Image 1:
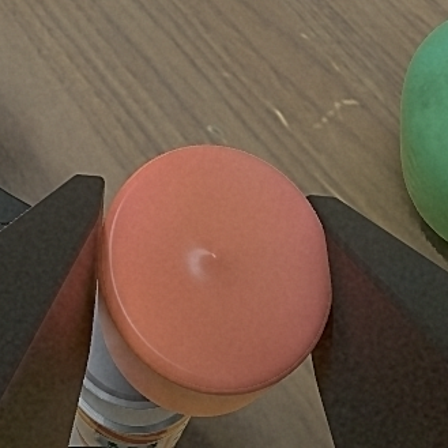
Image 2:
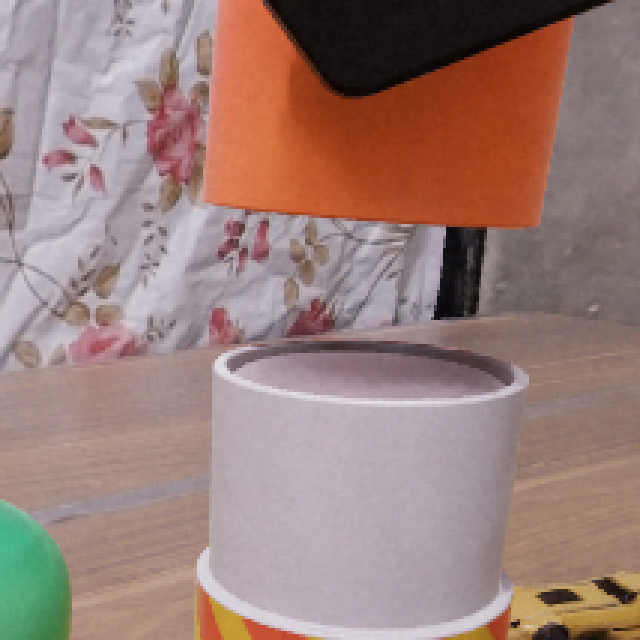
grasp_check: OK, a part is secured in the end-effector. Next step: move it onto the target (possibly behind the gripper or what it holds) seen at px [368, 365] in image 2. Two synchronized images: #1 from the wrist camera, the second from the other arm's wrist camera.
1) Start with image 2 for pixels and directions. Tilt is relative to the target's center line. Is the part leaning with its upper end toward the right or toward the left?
Its upper end is leaning toward the right.

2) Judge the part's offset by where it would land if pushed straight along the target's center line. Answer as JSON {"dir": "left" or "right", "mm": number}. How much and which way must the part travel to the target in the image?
{"dir": "right", "mm": 1}

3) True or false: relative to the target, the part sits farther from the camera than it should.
True

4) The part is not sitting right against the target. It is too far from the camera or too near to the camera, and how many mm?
Too far from the camera, by 8 mm.

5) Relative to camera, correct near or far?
Near
